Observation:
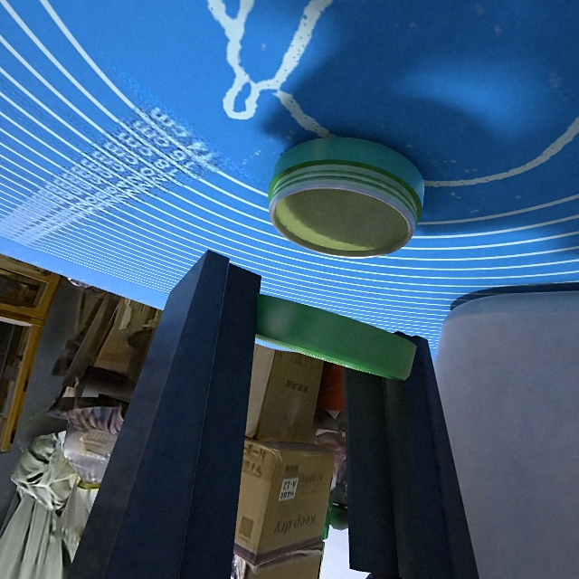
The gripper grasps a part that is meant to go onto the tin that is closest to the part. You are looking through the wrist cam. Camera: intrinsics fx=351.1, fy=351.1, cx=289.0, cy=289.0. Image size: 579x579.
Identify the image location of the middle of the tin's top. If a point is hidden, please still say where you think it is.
[338, 229]

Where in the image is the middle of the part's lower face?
[320, 319]

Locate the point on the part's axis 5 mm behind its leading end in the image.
[314, 339]

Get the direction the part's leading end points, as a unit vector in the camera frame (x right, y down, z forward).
[0.29, -0.94, 0.15]

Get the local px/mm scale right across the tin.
3.5

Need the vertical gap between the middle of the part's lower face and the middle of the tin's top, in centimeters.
2.83 cm

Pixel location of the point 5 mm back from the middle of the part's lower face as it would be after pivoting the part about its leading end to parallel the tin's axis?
[316, 339]

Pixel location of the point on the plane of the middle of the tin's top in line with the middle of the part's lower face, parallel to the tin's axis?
[338, 220]

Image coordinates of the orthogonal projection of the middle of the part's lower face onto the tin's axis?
[321, 324]

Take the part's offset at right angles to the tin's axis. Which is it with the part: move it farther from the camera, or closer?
Move it farther from the camera, 5.2 mm.

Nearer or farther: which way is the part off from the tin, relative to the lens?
Nearer

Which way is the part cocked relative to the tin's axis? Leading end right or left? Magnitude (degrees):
right, 6°

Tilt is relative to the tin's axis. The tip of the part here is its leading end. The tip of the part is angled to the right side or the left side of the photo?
It is angled to the right side.

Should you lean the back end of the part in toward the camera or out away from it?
toward
